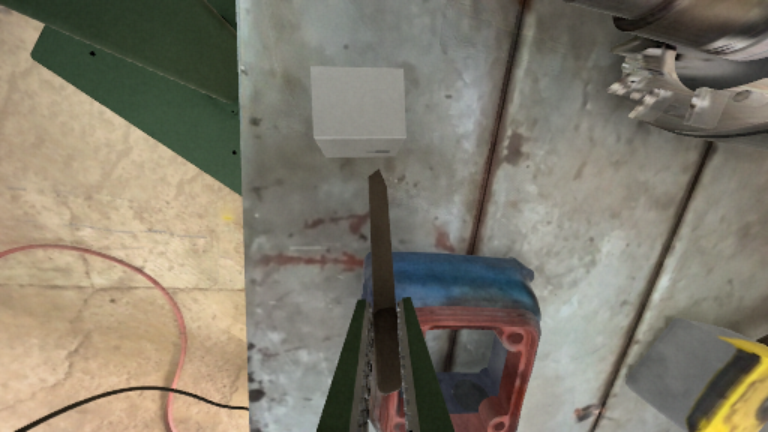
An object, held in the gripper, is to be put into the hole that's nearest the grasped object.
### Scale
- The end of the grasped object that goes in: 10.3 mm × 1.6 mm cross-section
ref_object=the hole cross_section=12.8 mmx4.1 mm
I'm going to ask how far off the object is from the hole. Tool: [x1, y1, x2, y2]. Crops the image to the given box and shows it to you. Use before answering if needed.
[290, 80, 440, 230]
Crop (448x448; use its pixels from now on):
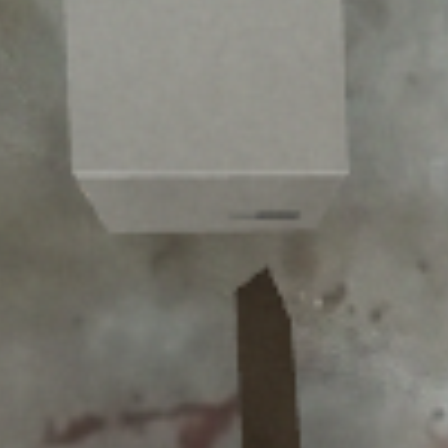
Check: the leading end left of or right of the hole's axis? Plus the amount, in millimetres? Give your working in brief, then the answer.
Leading end at [262, 266], hole at [263, 215]
Gap along the axis ≈ 8.2 mm
Pushed straight in, it lands at [260, 221]
Its miss has a component of 2.9 px left
Scale that way ≈ 5.59 px/mm
Offset = 2.9 / 5.59 = 0.5 mm
=> Left, 0.5 mm
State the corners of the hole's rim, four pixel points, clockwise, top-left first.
[226, 213], [300, 212], [297, 218], [226, 219]
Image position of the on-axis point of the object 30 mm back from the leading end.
[271, 431]
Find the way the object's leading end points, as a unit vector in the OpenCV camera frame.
[-0.06, -1.00, -0.02]
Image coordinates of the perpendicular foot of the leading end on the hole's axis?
[264, 262]
